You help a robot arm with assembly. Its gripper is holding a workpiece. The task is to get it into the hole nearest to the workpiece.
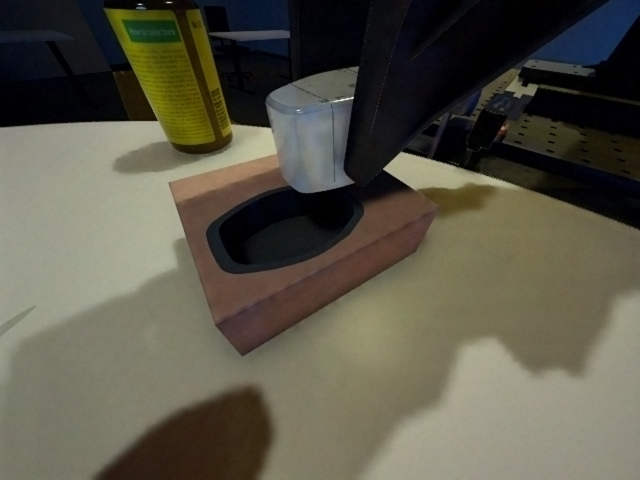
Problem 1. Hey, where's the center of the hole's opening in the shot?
(290, 218)
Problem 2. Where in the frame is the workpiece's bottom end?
(337, 162)
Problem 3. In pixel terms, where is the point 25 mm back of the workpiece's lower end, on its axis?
(337, 89)
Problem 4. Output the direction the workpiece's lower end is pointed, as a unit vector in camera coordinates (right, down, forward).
[0.07, 0.64, 0.77]
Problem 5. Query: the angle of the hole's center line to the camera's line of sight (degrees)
47.8 degrees
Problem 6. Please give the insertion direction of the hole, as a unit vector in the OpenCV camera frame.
[-0.02, 0.67, 0.74]
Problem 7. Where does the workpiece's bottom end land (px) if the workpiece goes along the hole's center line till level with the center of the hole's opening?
(335, 186)
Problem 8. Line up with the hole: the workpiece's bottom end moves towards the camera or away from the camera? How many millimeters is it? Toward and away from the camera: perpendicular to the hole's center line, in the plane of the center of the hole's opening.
Towards, 20.8 mm
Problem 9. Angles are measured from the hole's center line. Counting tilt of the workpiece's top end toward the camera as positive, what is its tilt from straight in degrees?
2.2°
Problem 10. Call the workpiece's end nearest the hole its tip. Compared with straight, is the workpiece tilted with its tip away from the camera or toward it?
It's tilted with its tip away from the camera.
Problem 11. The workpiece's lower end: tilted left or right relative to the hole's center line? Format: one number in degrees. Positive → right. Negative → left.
5.2
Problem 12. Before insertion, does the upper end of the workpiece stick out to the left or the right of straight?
left
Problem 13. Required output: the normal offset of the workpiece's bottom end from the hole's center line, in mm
27.7 mm
